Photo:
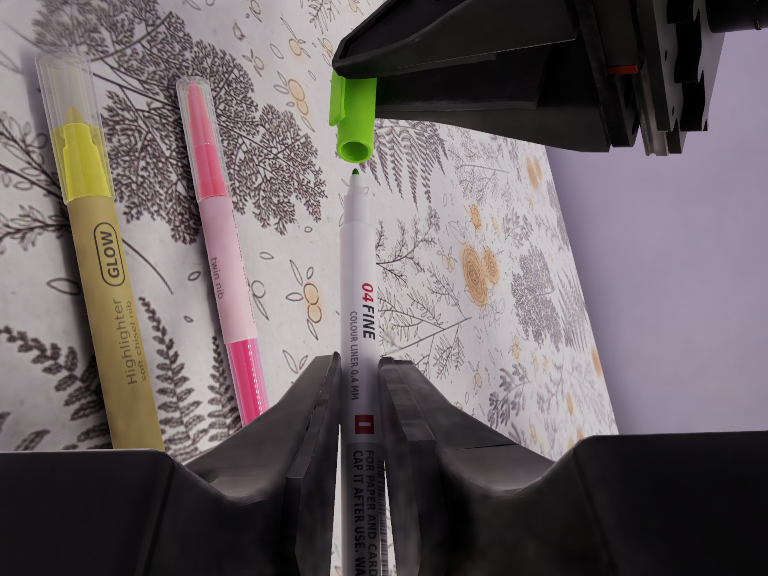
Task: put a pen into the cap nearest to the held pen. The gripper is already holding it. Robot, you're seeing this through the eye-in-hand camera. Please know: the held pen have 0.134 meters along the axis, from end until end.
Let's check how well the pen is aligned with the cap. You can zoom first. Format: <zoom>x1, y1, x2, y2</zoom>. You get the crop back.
<zoom>290, 110, 420, 240</zoom>
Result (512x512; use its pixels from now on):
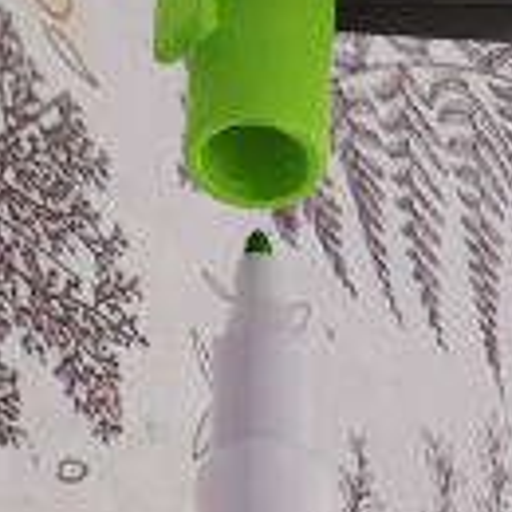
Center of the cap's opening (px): [254, 162]
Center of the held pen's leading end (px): [257, 230]
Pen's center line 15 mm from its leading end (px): [261, 384]
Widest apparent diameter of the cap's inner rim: 108 px
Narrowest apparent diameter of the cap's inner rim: 73 px
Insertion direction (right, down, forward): [0.03, -0.88, 0.48]
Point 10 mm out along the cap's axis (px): [247, 264]
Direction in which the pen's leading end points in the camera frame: [-0.04, -0.87, 0.49]
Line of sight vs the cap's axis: 49°
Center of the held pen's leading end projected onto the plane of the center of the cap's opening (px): [259, 199]

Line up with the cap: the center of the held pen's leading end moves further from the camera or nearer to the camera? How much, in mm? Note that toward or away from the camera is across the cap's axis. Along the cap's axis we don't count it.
4.3 mm nearer

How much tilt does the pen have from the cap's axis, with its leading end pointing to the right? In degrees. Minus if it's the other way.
-4

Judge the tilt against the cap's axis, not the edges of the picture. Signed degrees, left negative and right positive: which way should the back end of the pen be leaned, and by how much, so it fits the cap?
-4°
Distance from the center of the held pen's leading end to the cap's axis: 4.3 mm
